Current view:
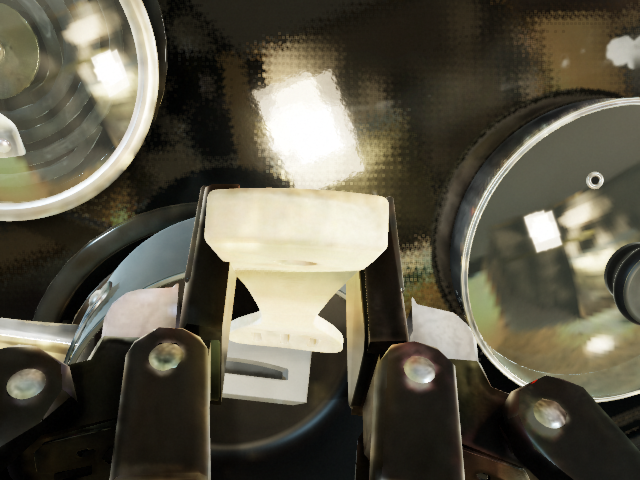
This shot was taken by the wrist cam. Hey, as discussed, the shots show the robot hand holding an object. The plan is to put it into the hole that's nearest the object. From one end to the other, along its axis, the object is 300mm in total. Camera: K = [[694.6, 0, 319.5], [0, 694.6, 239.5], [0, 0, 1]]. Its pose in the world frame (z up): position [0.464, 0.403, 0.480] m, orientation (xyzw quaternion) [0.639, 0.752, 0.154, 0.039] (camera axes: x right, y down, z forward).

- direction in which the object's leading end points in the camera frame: [-0.06, 0.21, 0.98]
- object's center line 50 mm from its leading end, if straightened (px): (300, 331)

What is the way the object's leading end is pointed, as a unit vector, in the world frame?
[0.46, 0.15, -0.88]
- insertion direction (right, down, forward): [-0.21, 0.26, 0.94]
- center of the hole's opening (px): (240, 366)
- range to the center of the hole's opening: 39.0 cm

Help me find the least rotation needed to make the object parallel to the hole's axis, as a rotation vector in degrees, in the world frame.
[-7, -4, -4]

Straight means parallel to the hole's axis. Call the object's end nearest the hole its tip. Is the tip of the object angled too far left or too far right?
Too far right

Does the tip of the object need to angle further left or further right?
Further left
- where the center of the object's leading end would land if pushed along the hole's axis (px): (282, 343)

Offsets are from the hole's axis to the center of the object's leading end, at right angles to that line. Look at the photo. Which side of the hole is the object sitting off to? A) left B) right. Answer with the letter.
B

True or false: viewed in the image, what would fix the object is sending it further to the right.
False

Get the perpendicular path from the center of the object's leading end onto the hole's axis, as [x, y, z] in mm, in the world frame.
[12.8, -22.5, 7.8]
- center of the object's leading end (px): (283, 343)

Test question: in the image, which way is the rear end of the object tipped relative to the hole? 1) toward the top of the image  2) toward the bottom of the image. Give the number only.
2

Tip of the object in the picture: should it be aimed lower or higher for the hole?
lower

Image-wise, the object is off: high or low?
High

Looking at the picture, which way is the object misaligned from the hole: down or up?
Up

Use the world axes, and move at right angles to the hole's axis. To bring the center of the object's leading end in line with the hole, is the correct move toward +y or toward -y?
-y
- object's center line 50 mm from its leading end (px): (284, 336)
